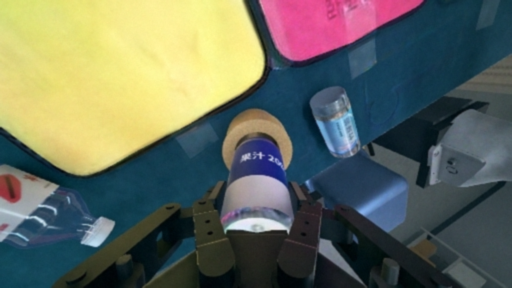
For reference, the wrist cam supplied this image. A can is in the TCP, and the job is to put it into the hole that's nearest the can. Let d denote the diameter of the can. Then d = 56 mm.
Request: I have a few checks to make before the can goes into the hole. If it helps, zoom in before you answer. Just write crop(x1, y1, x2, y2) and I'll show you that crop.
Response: crop(170, 90, 330, 250)
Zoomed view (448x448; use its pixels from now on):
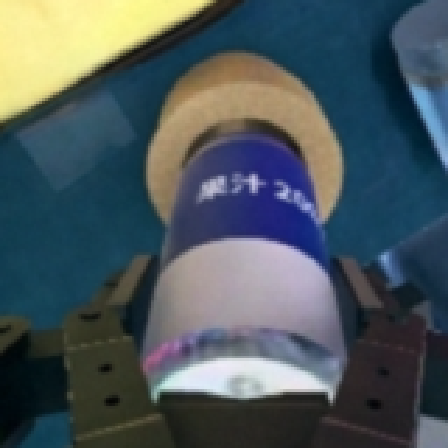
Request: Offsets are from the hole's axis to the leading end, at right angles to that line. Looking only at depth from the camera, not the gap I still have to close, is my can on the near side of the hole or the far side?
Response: It's on the near side.
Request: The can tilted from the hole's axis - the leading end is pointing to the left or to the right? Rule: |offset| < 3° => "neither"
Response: neither
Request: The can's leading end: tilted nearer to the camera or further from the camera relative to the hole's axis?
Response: nearer
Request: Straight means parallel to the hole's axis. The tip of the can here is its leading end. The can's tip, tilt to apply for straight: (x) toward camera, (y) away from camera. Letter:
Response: y
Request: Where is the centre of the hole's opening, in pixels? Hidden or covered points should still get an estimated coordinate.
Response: [244, 178]
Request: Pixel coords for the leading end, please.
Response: [245, 180]
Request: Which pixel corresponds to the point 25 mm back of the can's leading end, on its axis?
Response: [244, 219]
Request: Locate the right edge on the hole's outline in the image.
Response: [308, 176]
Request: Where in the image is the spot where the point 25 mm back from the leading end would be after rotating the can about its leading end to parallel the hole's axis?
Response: [246, 209]
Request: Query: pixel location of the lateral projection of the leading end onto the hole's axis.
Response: [244, 186]
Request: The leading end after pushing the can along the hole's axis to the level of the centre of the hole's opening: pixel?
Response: [244, 172]
